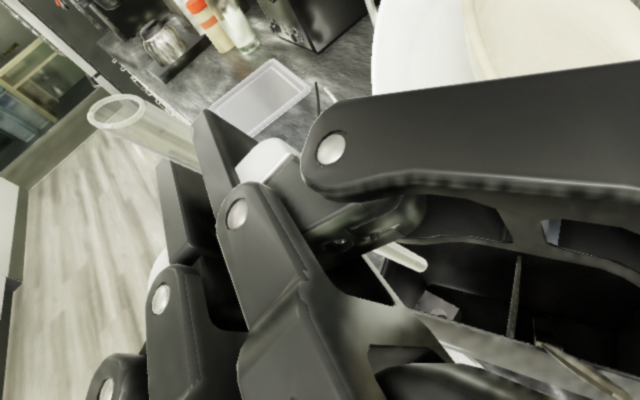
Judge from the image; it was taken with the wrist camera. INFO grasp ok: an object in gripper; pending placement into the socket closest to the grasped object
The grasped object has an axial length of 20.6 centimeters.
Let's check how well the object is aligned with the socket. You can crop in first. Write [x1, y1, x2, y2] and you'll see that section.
[370, 220, 490, 340]
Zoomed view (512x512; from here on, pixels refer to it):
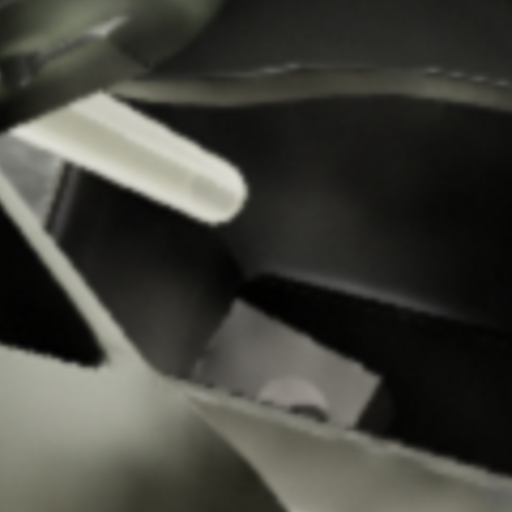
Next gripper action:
Tilt the object's top 12 degrees to the right and 8 degrees away from the viewer, pivoting on its leading end. Shift the object 7 mm to the left and 7 mm toward the viewer. Then slide it straight in.
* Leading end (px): [214, 192]
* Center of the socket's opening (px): [290, 410]
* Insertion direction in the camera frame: [0.43, 0.54, 0.72]
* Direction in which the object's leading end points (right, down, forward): [0.57, 0.32, 0.76]
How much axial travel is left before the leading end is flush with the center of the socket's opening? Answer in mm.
Hard to tell from this far: probably 77 to 110 mm. A closer look would help.
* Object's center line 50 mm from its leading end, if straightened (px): [140, 49]
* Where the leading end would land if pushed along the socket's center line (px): [303, 364]
